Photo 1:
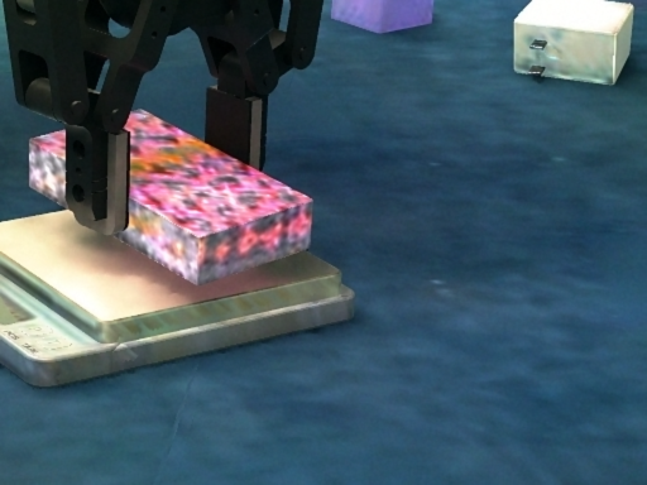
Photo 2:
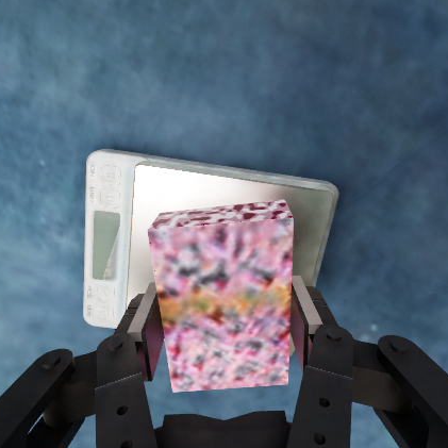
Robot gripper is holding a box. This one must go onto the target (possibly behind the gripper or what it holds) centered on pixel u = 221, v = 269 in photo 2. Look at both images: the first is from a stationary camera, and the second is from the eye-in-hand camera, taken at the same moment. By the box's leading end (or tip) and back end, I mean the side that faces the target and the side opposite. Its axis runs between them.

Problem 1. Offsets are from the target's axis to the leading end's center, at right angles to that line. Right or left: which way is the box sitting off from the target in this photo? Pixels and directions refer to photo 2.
right
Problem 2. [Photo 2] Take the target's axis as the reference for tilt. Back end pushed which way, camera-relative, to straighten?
Toward the camera.
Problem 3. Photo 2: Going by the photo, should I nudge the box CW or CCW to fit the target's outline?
Nudge it 12° CW.
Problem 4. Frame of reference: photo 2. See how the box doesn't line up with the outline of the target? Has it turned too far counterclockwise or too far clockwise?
counterclockwise
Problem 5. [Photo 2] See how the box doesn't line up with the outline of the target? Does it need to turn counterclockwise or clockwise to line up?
clockwise
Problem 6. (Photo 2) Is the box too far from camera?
Yes
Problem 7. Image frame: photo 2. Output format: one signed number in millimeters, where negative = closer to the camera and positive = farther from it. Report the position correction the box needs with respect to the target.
-4
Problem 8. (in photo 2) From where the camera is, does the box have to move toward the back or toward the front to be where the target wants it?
front
